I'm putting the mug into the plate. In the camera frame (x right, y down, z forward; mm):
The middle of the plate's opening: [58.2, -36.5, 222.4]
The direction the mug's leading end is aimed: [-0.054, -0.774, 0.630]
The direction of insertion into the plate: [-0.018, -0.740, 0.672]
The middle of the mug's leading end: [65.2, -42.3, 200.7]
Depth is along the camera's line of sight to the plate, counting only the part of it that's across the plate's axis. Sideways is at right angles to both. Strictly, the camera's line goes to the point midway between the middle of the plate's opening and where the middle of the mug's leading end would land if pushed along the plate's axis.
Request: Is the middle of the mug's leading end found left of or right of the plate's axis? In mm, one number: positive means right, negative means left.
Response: 15
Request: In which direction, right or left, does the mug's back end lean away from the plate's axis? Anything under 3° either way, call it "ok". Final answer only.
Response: ok
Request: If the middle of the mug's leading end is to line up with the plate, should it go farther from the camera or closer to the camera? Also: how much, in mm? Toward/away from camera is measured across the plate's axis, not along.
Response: Farther, 15 mm
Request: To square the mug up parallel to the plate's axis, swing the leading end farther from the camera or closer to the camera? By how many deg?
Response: Farther, 4°
